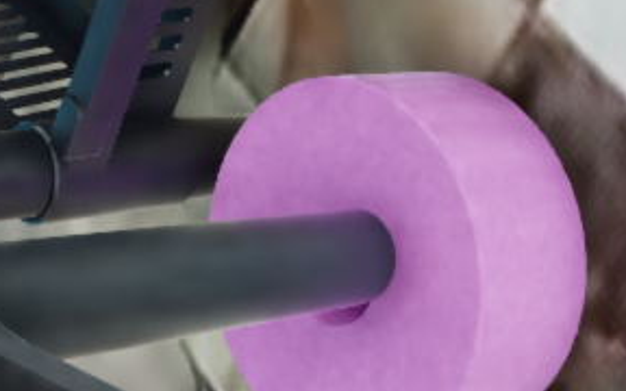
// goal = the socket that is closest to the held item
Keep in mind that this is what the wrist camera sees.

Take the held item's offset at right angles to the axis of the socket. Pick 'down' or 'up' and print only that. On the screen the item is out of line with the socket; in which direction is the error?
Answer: up
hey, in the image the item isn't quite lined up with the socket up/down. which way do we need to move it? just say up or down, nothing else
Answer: down
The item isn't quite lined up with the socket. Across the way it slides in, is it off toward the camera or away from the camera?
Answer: toward
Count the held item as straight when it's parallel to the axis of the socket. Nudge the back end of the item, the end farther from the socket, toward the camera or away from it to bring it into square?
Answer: Away from it
